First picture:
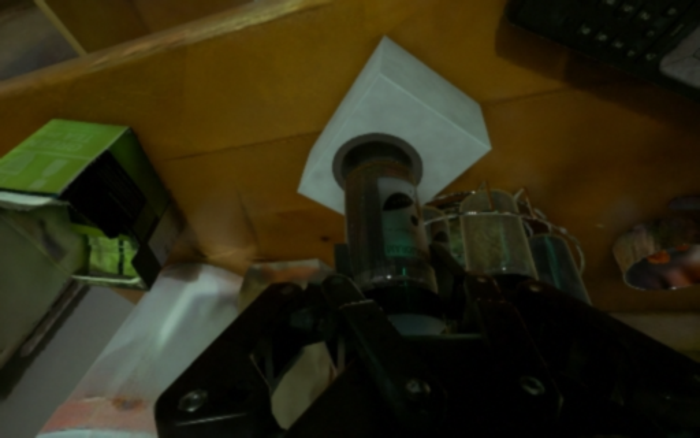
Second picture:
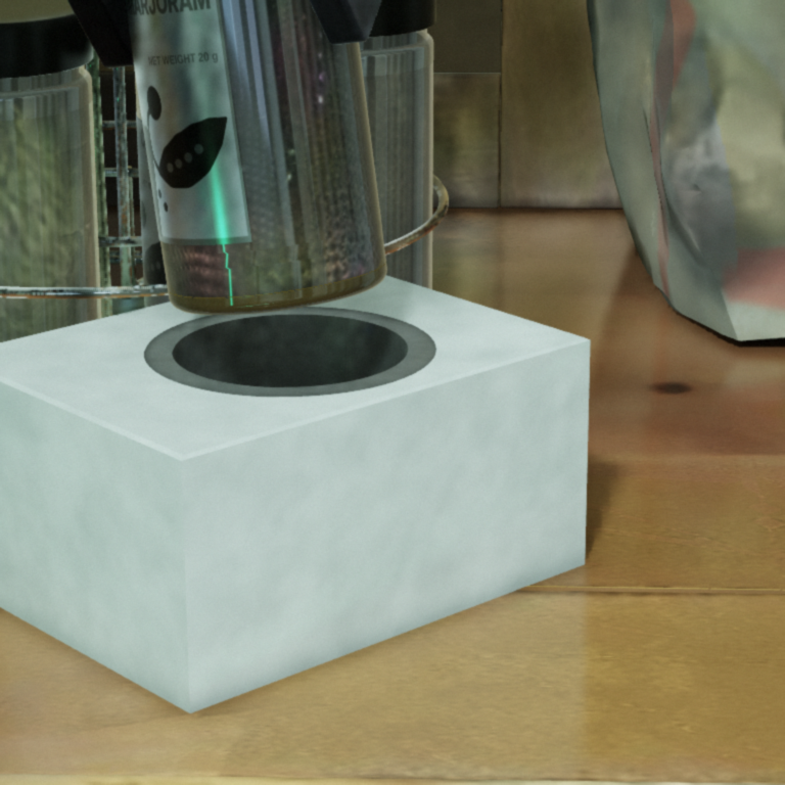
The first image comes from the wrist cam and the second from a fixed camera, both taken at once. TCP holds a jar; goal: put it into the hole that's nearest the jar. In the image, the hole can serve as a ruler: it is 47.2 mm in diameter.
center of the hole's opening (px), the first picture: (376, 171)
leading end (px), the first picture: (379, 184)
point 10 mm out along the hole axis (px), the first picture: (375, 182)
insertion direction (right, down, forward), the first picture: [0.12, -0.75, 0.65]
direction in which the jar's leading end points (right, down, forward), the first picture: [-0.03, -0.80, 0.60]
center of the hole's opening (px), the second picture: (290, 349)
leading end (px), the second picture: (279, 293)
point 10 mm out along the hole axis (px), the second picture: (289, 301)
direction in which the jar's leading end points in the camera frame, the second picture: [0.12, 0.97, 0.21]
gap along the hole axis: 11 mm
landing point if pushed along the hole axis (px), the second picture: (280, 347)
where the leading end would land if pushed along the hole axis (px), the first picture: (380, 172)
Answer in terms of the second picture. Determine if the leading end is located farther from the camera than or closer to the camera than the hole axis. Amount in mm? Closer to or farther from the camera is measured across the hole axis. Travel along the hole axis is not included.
1 mm farther
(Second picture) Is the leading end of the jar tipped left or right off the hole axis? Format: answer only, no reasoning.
right
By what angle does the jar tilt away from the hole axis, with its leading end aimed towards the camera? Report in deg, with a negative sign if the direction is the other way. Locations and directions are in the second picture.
7
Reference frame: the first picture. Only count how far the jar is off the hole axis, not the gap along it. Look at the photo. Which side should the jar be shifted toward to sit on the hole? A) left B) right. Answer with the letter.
A
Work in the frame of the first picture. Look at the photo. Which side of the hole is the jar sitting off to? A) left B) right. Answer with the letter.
B
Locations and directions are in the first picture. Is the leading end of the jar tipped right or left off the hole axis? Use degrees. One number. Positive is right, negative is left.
-9
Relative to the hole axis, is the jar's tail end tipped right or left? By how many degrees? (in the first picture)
9° right
